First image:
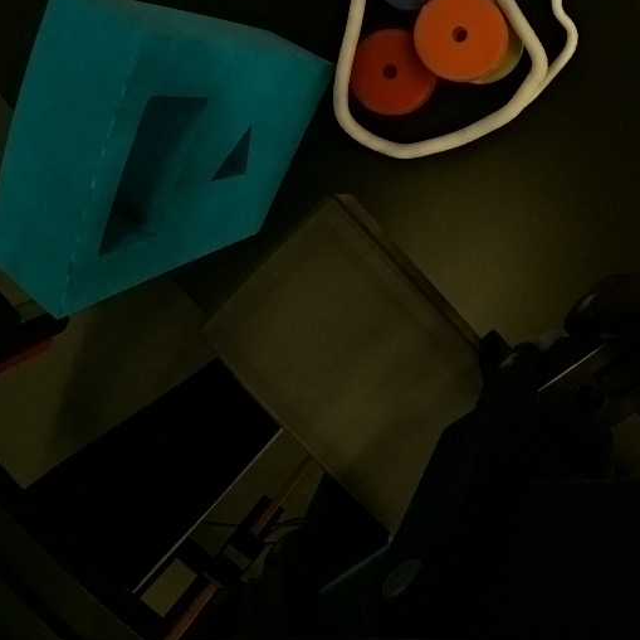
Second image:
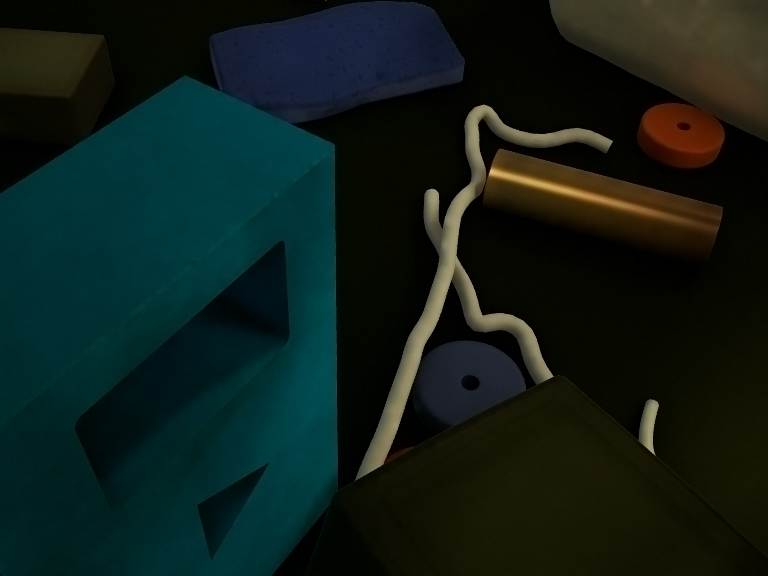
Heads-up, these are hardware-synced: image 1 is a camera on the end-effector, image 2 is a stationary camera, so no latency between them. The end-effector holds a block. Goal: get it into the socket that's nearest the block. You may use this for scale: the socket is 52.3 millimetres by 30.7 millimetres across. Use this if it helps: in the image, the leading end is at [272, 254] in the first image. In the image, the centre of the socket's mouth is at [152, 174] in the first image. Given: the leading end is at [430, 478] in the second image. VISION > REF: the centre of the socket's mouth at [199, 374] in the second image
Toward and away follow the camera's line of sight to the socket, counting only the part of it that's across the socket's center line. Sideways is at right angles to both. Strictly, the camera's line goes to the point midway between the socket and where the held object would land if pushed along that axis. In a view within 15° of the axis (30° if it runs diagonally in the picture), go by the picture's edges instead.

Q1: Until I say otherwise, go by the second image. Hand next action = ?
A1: Tilt the block's rear end 16° up in the image and 8° farther from the camera, pivoting on its leading end. Turn it 13° counterclockwise, as seen from its rear end. Shift the block 5.7 mm down in the image and 4.6 mm farther from the camera. Then slide it straight in.
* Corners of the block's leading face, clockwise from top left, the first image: [190, 325], [328, 189], [349, 191], [230, 305]
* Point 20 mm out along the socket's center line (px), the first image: [200, 207]
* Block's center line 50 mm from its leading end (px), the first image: [398, 393]
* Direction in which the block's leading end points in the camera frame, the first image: [-0.67, -0.74, -0.02]
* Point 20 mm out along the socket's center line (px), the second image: [283, 427]
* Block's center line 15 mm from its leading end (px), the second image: [493, 548]
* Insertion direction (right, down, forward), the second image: [-0.82, -0.43, 0.36]
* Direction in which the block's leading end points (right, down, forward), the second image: [-0.61, -0.60, 0.51]
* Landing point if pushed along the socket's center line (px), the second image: [206, 341]
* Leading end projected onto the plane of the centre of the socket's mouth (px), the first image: [141, 168]
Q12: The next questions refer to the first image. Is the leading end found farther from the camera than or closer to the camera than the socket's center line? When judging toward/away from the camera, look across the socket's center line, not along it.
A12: Closer
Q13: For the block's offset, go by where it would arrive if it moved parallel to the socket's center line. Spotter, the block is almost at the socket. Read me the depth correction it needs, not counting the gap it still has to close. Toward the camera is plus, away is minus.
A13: -7.3 mm
